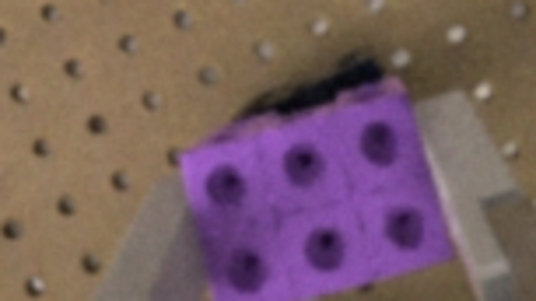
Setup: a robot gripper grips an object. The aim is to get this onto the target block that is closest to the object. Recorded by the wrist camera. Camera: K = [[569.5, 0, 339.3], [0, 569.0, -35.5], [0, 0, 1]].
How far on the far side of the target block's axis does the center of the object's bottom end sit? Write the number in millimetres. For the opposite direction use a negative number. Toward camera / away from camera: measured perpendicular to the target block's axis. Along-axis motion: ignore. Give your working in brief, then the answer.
Leading end at [324, 165], target block at [323, 144]
Gap along the axis ≈ 12.9 mm
Pushed straight on, it lands at [327, 153]
Its miss has a component of 7.3 px away from the camera
Scale that way ≈ 2.99 px/mm
Offset = 7.3 / 2.99 = 2.4 mm
Final answer: +2.4
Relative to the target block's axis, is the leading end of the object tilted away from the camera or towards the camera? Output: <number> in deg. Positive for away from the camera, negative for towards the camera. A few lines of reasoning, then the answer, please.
Leading end at [324, 165]
30 mm back along its center line: [317, 194]
If it were straight, that would be at [316, 203]
The difference has a component of 8.9 px towards the camera
At about 3.85 px/mm, that's 8.9 / 3.85 = 2.3 mm
Its back end leans asin(2.3 / 30) = 4° that way, so its leading end points away from the camera
Final answer: +4
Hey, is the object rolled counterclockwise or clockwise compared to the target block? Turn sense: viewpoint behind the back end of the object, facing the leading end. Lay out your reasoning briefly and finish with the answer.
Across its leading end, its midline runs from [234, 191] to [415, 140]
Matched to the target block, that would run from [239, 206] to [410, 125]
So it's rolled about 10° clockwise
Final answer: Clockwise
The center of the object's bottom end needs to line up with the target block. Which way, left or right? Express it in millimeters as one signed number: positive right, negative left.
-2.1
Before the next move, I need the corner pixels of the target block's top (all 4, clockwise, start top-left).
[224, 125], [372, 55], [424, 164], [274, 234]
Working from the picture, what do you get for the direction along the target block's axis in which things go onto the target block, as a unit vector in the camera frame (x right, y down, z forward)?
[0.05, 0.03, 1.00]
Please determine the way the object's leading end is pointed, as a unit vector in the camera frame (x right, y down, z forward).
[0.04, 0.10, 0.99]
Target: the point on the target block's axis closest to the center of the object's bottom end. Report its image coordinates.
[320, 156]
